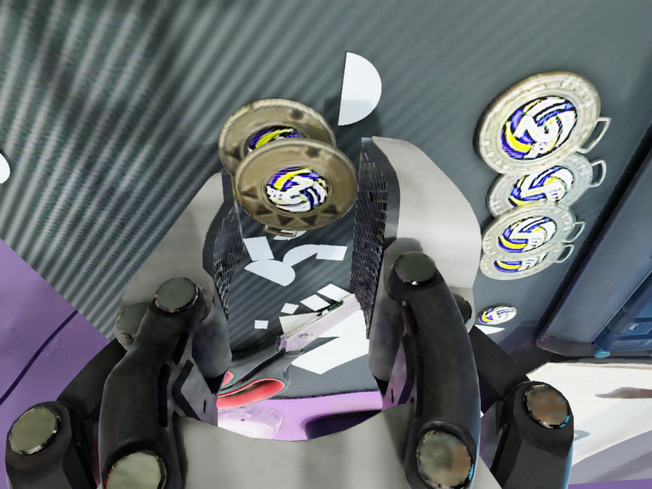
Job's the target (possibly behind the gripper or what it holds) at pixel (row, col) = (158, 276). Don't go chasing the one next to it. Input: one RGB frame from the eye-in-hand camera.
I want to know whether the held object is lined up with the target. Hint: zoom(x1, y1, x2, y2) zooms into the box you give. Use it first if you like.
zoom(140, 30, 420, 310)
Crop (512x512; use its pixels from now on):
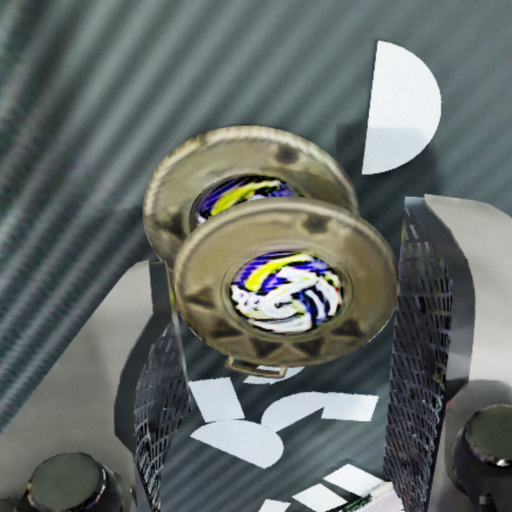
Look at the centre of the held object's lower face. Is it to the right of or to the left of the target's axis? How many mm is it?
6 mm right
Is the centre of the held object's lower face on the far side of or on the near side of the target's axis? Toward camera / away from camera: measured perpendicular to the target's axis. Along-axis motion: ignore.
Far side
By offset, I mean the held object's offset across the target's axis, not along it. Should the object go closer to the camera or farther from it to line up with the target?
Closer
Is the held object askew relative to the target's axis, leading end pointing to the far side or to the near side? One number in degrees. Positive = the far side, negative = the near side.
0
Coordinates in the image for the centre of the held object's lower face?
(284, 294)
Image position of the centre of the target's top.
(249, 234)
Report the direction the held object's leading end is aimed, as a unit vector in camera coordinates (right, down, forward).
[-0.05, -0.78, 0.63]
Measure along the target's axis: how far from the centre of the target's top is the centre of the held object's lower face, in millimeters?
12 mm
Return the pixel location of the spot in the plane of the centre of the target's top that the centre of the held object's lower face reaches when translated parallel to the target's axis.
(283, 248)
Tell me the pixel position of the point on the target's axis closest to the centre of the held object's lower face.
(248, 281)
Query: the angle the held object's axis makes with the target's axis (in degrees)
0
